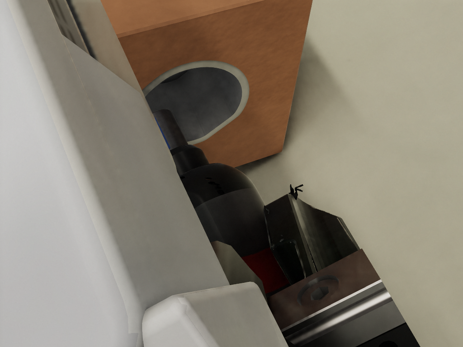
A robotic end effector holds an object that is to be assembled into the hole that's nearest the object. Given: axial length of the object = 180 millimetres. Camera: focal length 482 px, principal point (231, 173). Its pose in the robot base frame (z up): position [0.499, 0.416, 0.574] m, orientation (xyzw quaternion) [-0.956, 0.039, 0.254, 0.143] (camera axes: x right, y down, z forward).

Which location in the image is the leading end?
(156, 117)
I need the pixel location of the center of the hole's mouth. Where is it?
(191, 108)
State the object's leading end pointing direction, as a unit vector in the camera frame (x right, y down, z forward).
[-0.45, -0.85, 0.26]
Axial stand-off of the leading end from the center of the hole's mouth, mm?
2.5 mm
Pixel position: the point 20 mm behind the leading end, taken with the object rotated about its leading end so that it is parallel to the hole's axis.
(176, 167)
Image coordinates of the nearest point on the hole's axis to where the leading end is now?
(194, 113)
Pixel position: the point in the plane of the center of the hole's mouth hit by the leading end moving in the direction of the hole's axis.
(154, 112)
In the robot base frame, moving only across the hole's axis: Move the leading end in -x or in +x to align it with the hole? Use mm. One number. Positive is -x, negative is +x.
-7.6
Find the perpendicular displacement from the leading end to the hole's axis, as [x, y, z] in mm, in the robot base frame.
[7.6, 3.6, -10.0]
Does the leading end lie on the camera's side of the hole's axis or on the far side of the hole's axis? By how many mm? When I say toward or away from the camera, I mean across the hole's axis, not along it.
5.7 mm to the camera's side
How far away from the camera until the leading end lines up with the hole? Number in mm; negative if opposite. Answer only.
+5.7
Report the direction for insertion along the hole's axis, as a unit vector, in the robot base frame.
[-0.43, 0.90, 0.00]
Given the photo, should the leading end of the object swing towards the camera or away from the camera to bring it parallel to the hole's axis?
away
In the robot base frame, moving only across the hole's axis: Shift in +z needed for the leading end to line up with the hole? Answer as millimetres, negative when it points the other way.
-10.0
